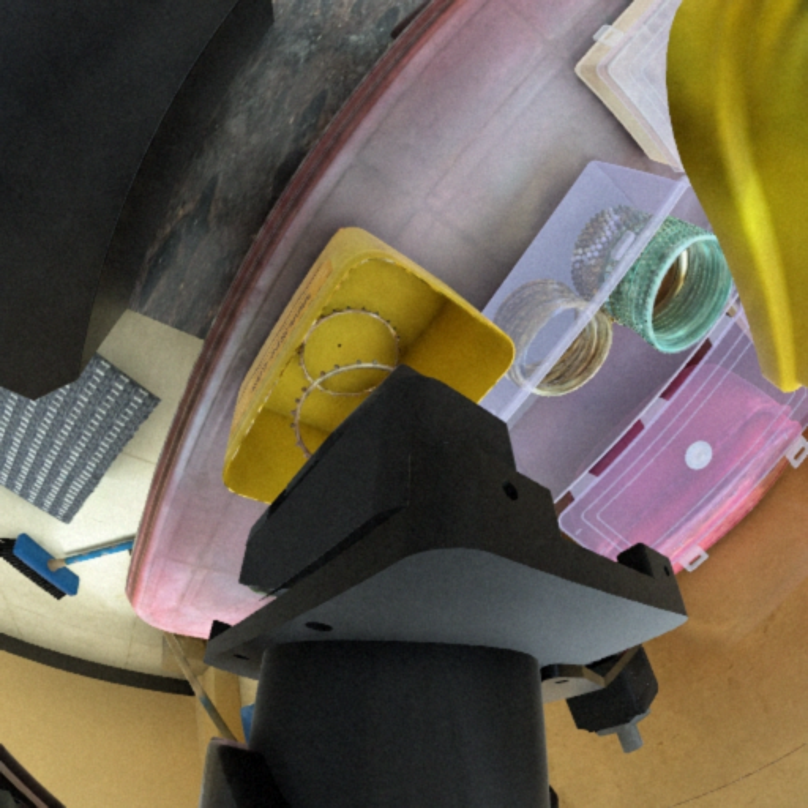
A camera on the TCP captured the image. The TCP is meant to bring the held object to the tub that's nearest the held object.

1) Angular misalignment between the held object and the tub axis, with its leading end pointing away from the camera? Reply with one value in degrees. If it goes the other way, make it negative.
5

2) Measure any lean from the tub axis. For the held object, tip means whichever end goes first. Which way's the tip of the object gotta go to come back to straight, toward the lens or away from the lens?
Toward

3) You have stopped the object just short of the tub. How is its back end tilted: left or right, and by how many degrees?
Left, 6°

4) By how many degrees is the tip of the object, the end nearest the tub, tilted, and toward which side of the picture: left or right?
6° to the right

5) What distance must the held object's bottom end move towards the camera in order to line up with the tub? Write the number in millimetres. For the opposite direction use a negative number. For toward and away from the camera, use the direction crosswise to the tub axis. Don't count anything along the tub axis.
-5.5

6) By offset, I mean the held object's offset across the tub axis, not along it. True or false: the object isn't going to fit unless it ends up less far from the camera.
False

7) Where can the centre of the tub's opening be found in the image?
(361, 421)

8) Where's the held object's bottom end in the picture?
(364, 424)

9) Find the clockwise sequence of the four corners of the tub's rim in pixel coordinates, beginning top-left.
(368, 244), (521, 350), (360, 525), (217, 485)

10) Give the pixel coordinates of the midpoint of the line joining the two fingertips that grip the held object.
(411, 378)

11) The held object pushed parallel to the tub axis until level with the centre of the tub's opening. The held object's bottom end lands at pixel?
(360, 411)

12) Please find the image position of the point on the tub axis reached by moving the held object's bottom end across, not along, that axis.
(365, 434)
